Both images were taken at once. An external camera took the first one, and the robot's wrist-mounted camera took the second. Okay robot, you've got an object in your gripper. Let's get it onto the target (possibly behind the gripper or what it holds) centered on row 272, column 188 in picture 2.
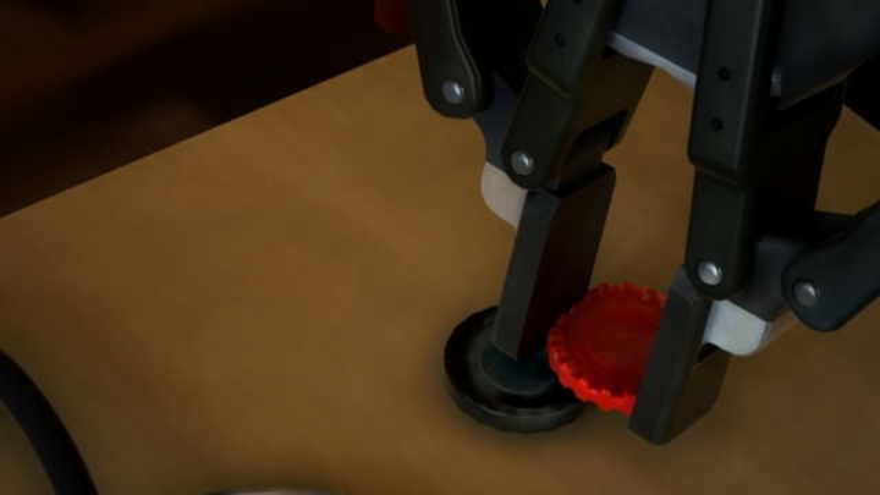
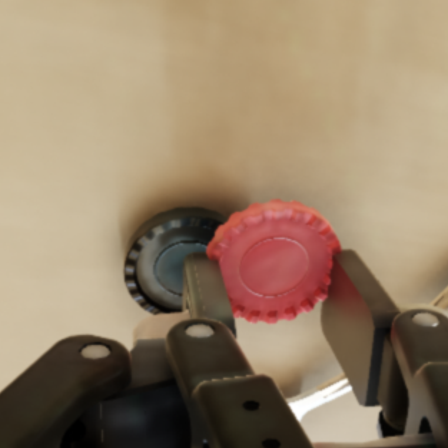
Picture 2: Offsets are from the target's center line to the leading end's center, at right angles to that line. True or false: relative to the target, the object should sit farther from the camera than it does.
True
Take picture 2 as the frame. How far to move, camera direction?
4.1 mm away from the camera.
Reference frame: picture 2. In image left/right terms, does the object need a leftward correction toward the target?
Yes
